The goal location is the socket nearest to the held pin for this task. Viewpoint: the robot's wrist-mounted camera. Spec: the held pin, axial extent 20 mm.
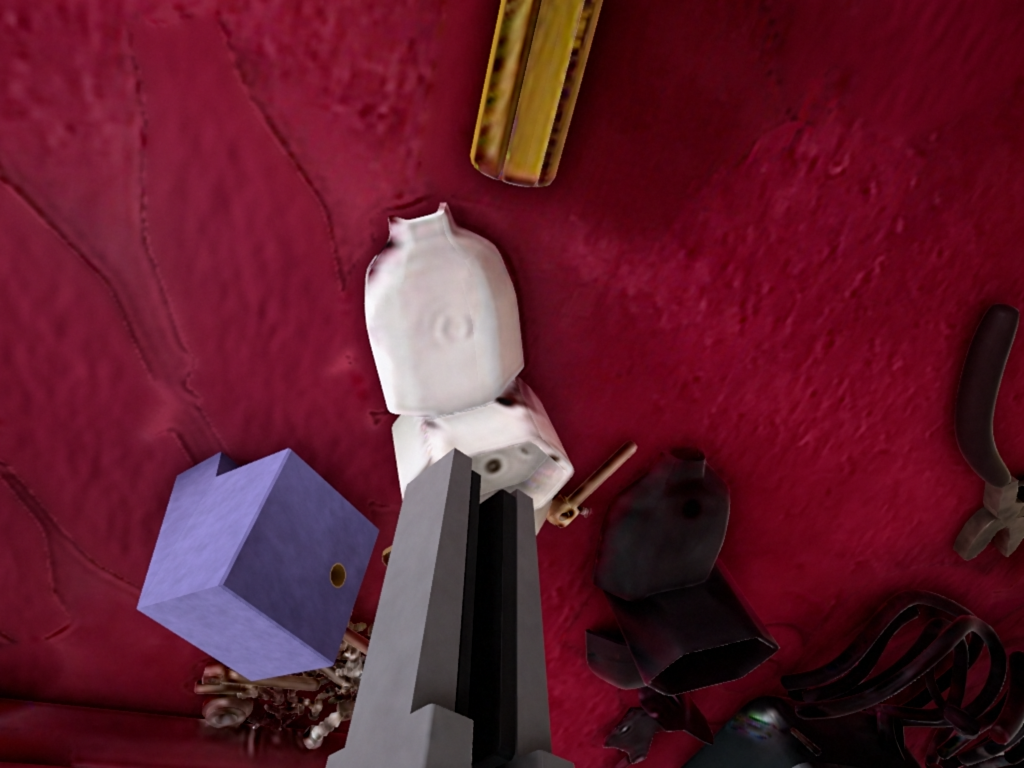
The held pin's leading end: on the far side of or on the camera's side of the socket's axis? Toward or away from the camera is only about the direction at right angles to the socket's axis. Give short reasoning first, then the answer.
Leading end at (386, 559), socket at (338, 575)
Gap along the axis ≈ 19.1 mm
Pushed straight in, it lands at (315, 578)
Its miss has a component of 23.2 px towards the camera
Scale that way ≈ 3.54 px/mm
Offset = 23.2 / 3.54 = 6.6 mm
Answer: Camera's side

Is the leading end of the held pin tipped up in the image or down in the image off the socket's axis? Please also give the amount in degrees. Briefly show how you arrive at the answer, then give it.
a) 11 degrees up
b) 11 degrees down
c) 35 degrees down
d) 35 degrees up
Leading end at (386, 559)
10 mm back along its center line: (422, 539)
If it were straight, that would be at (427, 548)
The difference has a component of 10.3 px up in the image
At about 5.47 px/mm, that's 10.3 / 5.47 = 1.9 mm
Its tail end leans asin(1.9 / 10) = 11° that way, so its leading end points down in the image
Answer: b
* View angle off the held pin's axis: 48 degrees
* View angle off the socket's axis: 46 degrees
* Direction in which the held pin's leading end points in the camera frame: [-0.75, 0.49, 0.43]
